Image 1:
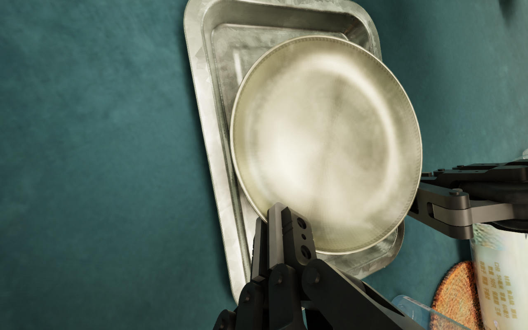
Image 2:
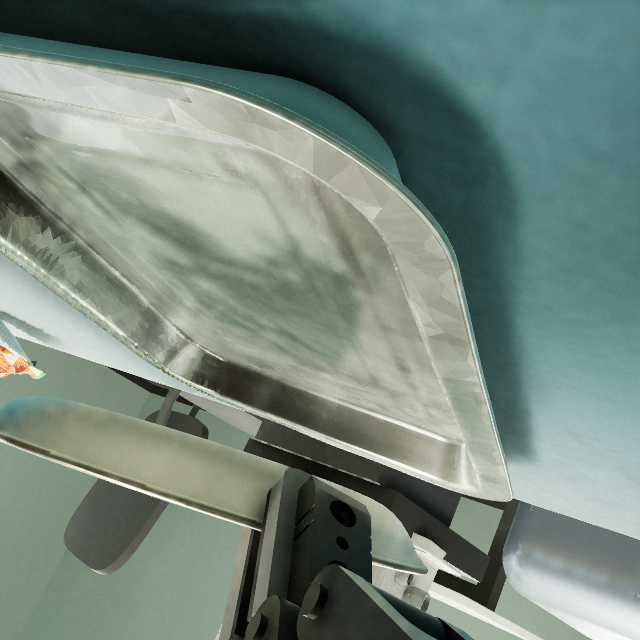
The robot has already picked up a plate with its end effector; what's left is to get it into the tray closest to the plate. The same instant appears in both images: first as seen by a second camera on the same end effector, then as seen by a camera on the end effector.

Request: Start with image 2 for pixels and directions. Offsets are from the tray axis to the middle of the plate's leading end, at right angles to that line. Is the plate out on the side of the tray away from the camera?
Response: No

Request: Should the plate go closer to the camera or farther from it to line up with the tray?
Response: Farther

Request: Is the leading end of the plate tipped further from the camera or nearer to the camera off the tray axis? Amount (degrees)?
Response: nearer, 2°

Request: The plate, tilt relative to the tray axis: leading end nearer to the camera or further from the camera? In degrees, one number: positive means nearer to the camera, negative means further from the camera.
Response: +2

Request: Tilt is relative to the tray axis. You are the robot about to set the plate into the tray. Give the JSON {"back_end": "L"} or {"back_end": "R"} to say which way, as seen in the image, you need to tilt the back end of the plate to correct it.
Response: {"back_end": "L"}

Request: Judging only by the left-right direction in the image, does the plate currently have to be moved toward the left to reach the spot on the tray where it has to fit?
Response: Yes

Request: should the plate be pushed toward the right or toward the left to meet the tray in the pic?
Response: toward the left
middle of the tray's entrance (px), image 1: [316, 145]
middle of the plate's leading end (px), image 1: [326, 144]
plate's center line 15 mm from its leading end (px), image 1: [340, 140]
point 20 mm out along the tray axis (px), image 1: [333, 143]
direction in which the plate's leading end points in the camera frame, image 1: [-0.30, 0.11, 0.95]
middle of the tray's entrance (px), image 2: [221, 332]
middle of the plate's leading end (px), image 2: [217, 447]
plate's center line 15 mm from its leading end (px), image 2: [200, 496]
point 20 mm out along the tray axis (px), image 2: [192, 387]
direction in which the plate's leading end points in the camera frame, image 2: [0.29, -0.93, 0.24]
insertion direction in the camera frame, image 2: [0.41, -0.86, 0.29]
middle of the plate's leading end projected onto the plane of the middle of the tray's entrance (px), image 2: [266, 348]
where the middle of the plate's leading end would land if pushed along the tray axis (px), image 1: [299, 148]
